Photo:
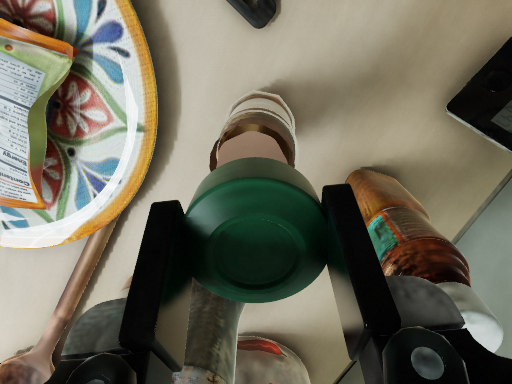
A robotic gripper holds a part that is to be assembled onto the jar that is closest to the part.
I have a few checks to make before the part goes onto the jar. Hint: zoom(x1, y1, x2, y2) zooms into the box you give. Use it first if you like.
zoom(140, 90, 340, 290)
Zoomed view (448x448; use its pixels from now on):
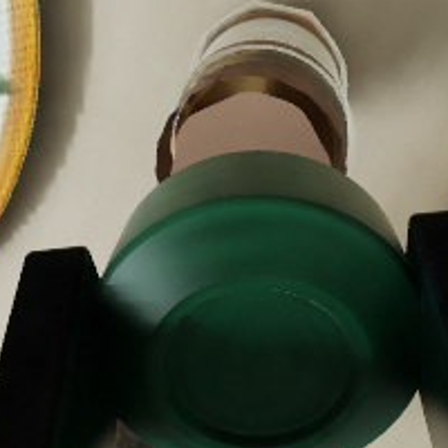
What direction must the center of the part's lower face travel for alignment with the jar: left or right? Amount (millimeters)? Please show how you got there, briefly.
Leading end at (258,284), jar at (248,172)
Gap along the axis ≈ 35.7 mm
Pushed straight on, it lands at (268,197)
Its miss has a component of 23.4 px right
Scale that way ≈ 5.39 px/mm
Offset = 23.4 / 5.39 = 4.3 mm
Final answer: 4.3 mm left
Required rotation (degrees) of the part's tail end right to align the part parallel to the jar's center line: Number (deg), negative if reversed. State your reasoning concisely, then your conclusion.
Leading end at (258,284)
10 mm back along its center line: (258,326)
If it were straight, that would be at (254,320)
The difference has a component of 5.2 px right
At about 7.88 px/mm, that's 5.2 / 7.88 = 0.7 mm
Its tail end leans asin(0.7 / 10) = 4° that way, so its leading end points left
Final answer: -4
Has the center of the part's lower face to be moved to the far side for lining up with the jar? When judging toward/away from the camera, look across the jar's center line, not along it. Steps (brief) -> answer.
Leading end at (258,284), jar at (248,172)
Gap along the axis ≈ 35.7 mm
Pushed straight on, it lands at (268,197)
Its miss has a component of 21.8 px to the far side
Scale that way ≈ 5.11 px/mm
Offset = 21.8 / 5.11 = 4.3 mm
Final answer: No
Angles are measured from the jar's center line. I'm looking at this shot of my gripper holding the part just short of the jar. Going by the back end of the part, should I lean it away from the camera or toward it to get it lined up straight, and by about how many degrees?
Toward the camera, 4°
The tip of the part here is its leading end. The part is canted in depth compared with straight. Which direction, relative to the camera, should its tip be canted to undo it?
Away from the camera
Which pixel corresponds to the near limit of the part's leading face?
(282,150)
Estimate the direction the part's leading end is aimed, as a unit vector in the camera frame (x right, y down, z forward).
[0.00, -0.46, 0.89]
